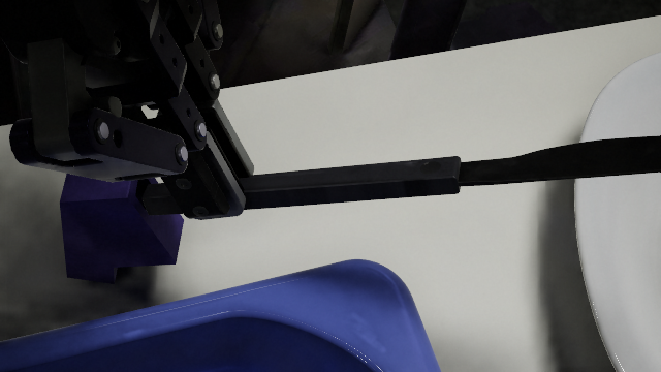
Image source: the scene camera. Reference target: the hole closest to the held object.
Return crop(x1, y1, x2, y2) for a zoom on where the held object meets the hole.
crop(80, 160, 190, 270)
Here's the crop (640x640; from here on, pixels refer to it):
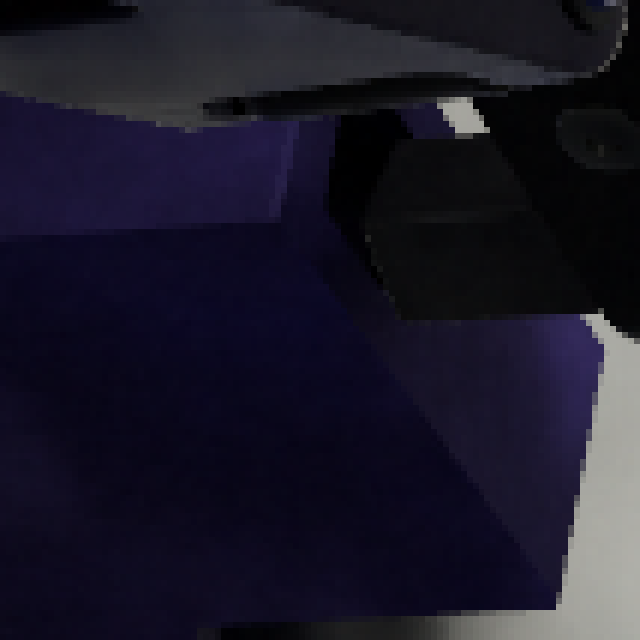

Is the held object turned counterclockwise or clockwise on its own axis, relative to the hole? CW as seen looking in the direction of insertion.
clockwise

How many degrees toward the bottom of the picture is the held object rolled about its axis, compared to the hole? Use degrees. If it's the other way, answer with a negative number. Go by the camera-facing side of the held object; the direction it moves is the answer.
-20

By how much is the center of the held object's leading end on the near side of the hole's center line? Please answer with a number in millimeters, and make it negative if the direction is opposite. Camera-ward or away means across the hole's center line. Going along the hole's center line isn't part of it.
3

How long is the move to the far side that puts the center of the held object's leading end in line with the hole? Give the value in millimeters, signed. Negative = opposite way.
3
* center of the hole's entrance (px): [369, 172]
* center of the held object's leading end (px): [395, 231]
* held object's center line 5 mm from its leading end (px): [471, 225]
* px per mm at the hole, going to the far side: 6.7
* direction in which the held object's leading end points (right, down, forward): [-0.96, 0.08, 0.28]
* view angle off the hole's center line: 66 degrees
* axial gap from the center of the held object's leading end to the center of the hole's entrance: 3 mm
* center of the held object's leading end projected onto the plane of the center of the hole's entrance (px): [350, 234]
